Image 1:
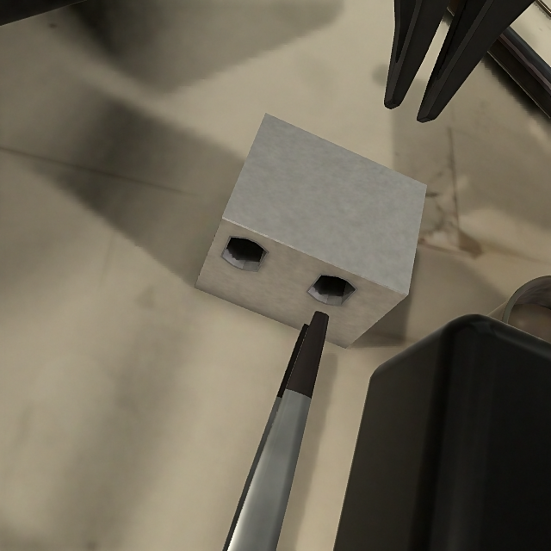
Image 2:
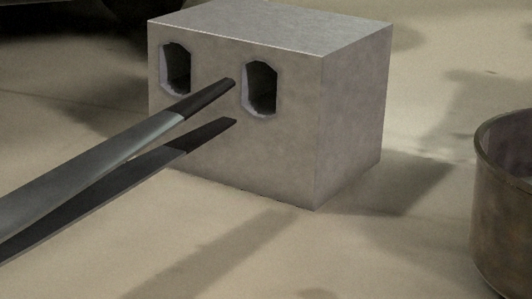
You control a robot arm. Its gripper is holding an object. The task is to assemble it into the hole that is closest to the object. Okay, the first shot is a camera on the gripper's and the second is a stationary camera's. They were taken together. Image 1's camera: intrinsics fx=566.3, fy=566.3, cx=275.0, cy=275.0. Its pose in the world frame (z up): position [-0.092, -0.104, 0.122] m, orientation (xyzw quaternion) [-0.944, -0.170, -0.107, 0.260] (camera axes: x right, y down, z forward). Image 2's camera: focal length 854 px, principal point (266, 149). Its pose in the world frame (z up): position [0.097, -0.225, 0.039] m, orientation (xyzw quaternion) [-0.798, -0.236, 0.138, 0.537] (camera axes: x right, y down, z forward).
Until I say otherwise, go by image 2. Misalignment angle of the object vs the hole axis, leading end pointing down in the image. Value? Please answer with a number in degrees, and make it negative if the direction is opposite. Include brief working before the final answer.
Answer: Leading end at (229, 100)
50 mm back along its center line: (129, 158)
If it were straight, that would be at (129, 148)
The difference has a component of 8.9 px down in the image
At about 3.57 px/mm, that's 8.9 / 3.57 = 2.5 mm
Its tail end leans asin(2.5 / 50) = 3° that way, so its leading end points up in the image
Answer: -3

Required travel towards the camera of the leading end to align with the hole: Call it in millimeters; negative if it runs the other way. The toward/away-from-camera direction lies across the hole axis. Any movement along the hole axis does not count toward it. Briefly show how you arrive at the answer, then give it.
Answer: Image 2: leading end at (229, 100), hole at (259, 89)
Image 1: leading end at (315, 320), hole at (331, 290)
Let g be the gap along the axis, d the offset away from image 2's camera, and s the offset downward in image 2
s ≈ -0.7 mm
In image 2 it looks 10.3 mm out along the axis: 0.59 g + 0.81 d = 10.3
In image 1 it looks 11.9 mm out along the axis: 0.85 g + 0.16 d + 0.5 s = 11.9
Solving: g = 13.9 mm, d = 2.6 mm
Answer: 2.6

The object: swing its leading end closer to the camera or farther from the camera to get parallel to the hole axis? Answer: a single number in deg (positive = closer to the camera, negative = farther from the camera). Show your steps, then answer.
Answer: Leading end at (229, 100)
50 mm back along its center line: (129, 158)
If it were straight, that would be at (129, 148)
The difference has a component of 4.5 px farther from the camera
At about 2.52 px/mm, that's 4.5 / 2.52 = 1.8 mm
Its tail end leans asin(1.8 / 50) = 2° that way, so its leading end points closer to the camera
Answer: -2
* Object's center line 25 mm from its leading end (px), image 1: (297, 384)
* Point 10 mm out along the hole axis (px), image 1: (325, 313)
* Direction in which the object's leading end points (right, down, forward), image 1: [0.29, -0.83, 0.48]
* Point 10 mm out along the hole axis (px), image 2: (242, 97)
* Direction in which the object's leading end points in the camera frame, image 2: [0.53, -0.37, 0.77]
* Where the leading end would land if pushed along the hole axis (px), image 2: (252, 90)
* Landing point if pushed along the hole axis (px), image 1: (324, 288)
